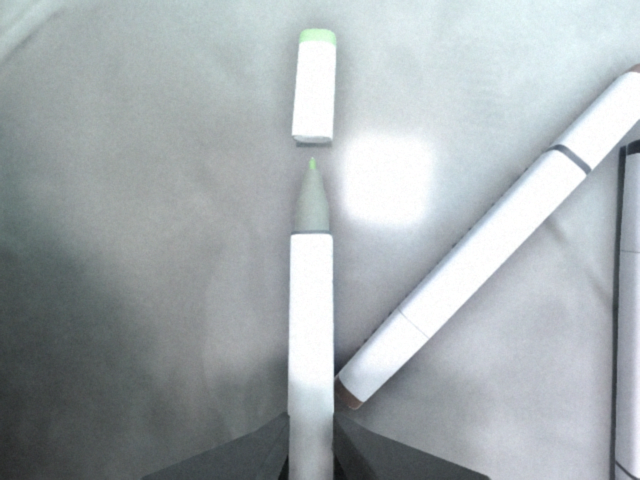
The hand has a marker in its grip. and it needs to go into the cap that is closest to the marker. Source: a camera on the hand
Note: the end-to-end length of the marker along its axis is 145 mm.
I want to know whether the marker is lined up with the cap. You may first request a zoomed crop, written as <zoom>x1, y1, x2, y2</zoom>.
<zoom>230, 90, 360, 220</zoom>
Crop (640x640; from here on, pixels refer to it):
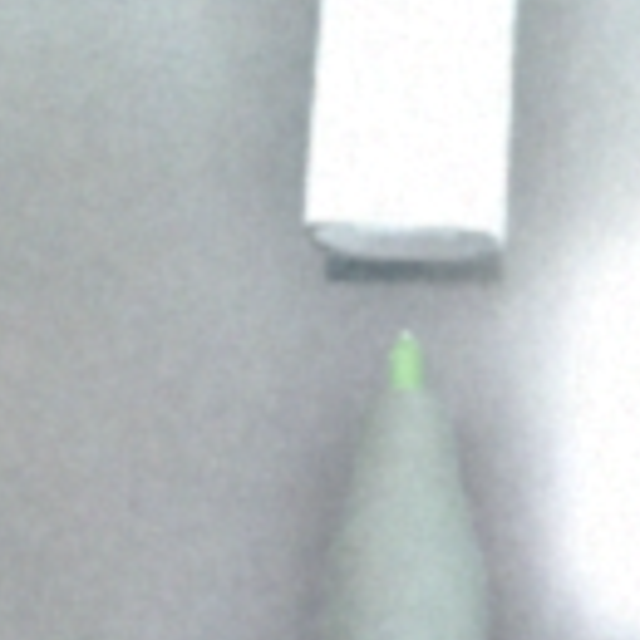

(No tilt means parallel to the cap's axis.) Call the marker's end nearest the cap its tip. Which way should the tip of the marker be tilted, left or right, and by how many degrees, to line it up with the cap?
Right, 3 degrees

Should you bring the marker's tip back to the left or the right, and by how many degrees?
The right, 3°

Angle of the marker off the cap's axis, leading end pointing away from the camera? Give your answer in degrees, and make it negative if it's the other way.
16

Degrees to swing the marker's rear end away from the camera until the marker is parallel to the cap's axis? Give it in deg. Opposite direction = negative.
16

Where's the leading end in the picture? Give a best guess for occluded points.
(406, 329)

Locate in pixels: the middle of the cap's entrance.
(405, 245)

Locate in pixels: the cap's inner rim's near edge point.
(406, 228)

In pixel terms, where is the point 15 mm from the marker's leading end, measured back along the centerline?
(405, 520)

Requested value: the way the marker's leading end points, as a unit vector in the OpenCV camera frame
[0.00, -0.98, 0.22]

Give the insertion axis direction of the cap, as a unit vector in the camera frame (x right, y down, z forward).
[0.06, -1.00, -0.05]

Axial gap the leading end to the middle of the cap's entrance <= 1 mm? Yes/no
no

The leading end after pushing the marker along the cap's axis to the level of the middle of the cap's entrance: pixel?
(411, 246)

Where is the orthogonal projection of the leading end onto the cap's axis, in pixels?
(400, 328)

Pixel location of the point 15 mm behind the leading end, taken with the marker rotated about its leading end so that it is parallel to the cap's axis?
(394, 530)
